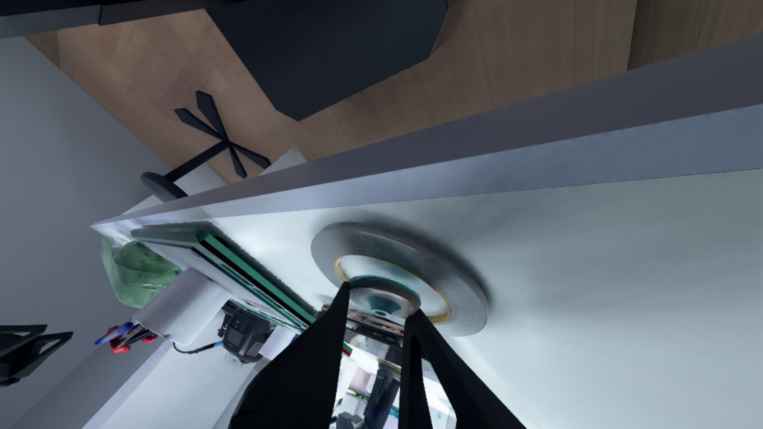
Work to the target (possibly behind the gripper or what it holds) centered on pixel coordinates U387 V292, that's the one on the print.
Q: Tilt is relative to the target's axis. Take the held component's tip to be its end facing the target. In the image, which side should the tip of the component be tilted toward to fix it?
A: Right
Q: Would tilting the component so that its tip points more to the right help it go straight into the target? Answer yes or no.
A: yes
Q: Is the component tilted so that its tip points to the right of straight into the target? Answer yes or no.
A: no
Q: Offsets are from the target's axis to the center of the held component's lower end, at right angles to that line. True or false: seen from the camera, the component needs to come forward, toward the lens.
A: False
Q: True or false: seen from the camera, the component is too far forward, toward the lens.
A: True
